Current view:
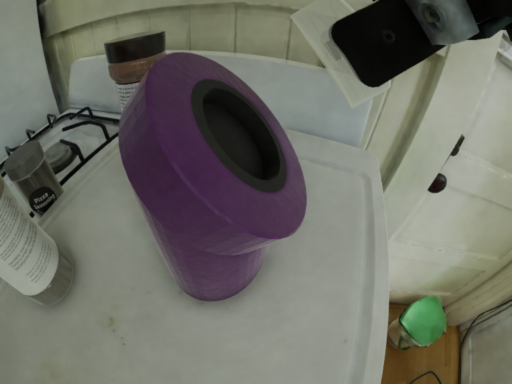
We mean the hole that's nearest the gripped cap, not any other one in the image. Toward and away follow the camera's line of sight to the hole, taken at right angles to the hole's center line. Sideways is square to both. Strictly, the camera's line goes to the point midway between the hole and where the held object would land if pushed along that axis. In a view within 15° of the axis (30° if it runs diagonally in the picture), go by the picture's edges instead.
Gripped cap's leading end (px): x=322, y=61
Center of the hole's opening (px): x=245, y=131
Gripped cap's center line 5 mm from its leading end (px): x=333, y=55
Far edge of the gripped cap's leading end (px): x=322, y=62
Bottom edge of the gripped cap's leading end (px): x=350, y=108
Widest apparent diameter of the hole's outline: 110 px
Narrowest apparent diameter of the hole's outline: 48 px
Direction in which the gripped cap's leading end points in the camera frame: [-0.78, 0.39, 0.49]
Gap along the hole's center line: 4.30 cm
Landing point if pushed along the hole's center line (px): x=242, y=119
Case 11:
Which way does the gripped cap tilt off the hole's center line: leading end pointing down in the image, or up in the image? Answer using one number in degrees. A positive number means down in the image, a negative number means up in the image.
-3.2
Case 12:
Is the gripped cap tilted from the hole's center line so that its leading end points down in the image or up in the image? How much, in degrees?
Up, 3.2 degrees
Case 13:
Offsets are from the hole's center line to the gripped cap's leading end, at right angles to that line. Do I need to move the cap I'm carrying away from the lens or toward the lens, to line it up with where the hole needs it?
I need to move it toward the lens.
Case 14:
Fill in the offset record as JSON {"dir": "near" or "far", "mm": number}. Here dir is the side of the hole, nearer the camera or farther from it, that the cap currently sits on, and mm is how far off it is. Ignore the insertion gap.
{"dir": "far", "mm": 4.8}
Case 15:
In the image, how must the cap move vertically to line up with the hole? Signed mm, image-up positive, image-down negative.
-5.1 mm
